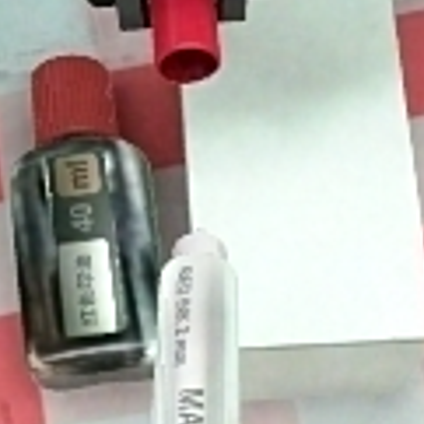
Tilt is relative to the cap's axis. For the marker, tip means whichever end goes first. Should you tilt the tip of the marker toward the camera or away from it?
toward

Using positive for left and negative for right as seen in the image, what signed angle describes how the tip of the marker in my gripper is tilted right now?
-4°
